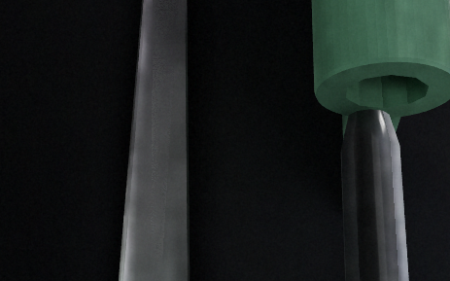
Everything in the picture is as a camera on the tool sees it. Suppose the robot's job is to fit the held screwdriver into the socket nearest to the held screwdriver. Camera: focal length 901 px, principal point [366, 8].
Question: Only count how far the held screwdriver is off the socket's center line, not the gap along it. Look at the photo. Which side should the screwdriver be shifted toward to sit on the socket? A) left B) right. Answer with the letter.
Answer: B
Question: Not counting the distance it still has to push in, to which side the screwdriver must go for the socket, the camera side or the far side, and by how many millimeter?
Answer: To the camera side, 1.9 mm.
